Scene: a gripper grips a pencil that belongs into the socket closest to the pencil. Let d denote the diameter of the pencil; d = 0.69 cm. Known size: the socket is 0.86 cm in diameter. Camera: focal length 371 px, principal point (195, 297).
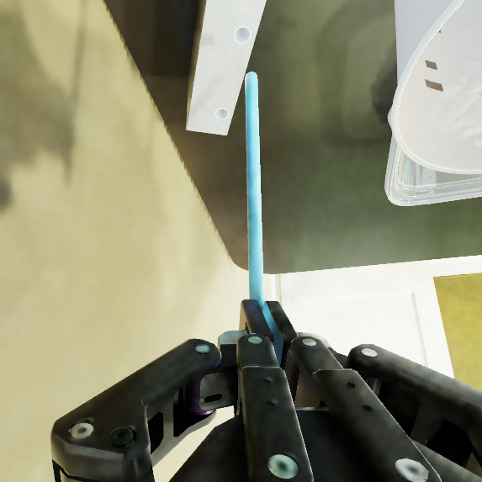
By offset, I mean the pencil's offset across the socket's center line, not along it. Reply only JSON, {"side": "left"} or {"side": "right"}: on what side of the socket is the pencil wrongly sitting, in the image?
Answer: {"side": "right"}

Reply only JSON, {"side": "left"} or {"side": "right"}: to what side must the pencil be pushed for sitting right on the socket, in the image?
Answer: {"side": "left"}

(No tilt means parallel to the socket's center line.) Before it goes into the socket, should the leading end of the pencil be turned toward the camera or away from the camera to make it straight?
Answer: away

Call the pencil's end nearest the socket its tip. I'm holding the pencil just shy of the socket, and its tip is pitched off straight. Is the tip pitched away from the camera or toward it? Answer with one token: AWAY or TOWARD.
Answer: TOWARD

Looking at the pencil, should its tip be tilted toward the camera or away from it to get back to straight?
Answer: away

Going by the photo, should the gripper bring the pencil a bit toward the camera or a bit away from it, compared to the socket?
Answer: A bit toward the camera, 4.7 mm.
